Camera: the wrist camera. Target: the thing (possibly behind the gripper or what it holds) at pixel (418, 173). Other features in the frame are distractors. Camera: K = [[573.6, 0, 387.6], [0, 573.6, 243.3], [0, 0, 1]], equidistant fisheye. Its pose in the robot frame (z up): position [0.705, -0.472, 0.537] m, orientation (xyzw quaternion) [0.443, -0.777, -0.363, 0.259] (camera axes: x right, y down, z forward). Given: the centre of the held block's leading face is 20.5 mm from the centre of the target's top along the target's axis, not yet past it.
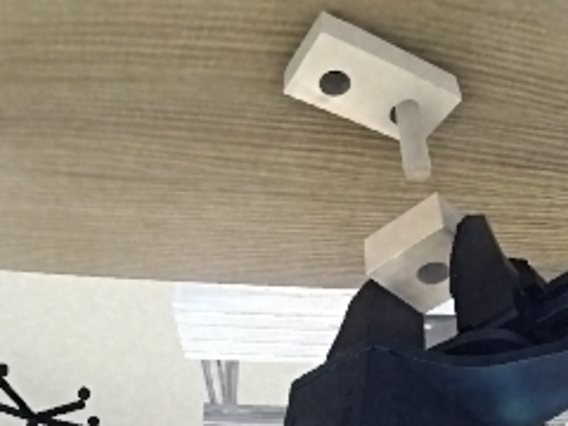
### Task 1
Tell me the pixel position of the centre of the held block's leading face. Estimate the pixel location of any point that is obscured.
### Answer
(427, 238)

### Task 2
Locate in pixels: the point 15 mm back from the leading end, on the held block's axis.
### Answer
(433, 273)

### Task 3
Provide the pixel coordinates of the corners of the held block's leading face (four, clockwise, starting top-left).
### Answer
(362, 239), (436, 189), (490, 237), (418, 280)

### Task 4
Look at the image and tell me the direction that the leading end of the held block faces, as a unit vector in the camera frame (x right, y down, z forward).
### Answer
[-0.08, -0.72, 0.69]

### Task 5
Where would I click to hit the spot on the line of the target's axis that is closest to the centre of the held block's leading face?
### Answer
(426, 220)

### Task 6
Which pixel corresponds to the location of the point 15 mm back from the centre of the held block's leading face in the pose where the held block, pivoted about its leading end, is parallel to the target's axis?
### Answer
(433, 277)

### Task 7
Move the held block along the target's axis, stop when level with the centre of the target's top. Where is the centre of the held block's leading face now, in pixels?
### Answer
(419, 191)

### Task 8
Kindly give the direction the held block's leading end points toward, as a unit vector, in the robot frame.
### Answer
[-0.10, 0.05, -0.99]

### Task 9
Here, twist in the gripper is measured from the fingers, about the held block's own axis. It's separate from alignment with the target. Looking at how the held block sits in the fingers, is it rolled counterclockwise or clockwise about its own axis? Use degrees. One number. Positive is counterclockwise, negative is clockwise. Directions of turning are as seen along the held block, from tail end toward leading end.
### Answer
-2

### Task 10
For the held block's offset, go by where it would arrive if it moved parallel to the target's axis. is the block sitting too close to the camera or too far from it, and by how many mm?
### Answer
too far from the camera, 9 mm

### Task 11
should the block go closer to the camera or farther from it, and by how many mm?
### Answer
closer to the camera, 9 mm

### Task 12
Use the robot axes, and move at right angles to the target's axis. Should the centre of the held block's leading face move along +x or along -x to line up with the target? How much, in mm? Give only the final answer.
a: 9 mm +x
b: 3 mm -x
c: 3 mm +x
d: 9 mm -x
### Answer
a

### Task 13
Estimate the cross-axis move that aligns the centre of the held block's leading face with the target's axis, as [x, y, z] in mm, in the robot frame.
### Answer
[8.6, -3.7, 0.0]

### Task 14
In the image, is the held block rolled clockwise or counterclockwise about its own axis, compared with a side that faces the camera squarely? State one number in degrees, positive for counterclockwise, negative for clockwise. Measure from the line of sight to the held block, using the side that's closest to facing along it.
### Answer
31
